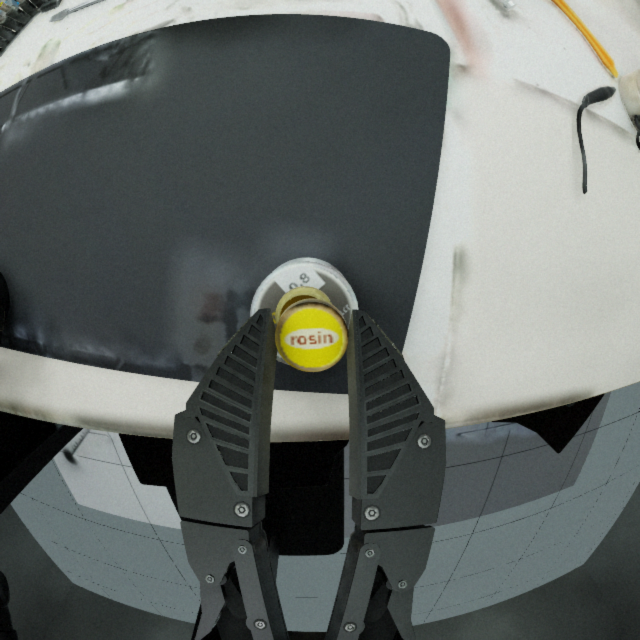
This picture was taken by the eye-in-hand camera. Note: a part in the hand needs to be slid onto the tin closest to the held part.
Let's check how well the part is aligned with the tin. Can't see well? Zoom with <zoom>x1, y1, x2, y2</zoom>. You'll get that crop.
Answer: <zoom>250, 270, 380, 400</zoom>
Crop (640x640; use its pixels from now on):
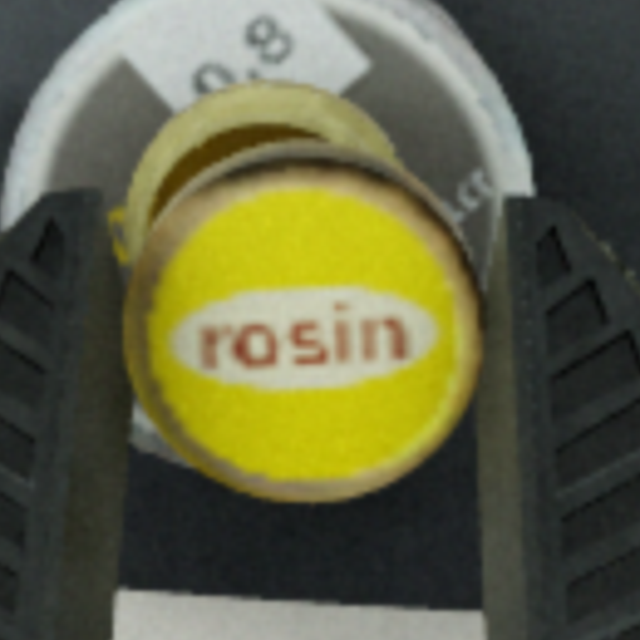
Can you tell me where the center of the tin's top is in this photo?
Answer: [267, 245]
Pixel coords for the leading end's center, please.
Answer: [305, 311]
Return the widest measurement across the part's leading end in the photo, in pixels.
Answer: 347
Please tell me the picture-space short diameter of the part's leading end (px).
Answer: 329
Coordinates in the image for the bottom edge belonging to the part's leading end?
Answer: [307, 471]
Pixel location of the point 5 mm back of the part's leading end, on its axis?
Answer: [304, 329]
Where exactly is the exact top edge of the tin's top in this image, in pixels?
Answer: [265, 110]
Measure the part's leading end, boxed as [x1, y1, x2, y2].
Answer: [132, 140, 479, 470]
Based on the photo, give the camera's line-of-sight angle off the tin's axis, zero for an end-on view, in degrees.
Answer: 15
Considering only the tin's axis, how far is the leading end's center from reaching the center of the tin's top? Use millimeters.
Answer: Unclear when looking along the axis: about 15 to 31 mm. A side view would help.
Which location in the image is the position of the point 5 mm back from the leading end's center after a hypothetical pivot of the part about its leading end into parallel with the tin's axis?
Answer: [305, 328]
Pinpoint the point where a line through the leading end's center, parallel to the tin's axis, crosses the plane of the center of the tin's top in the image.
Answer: [307, 251]
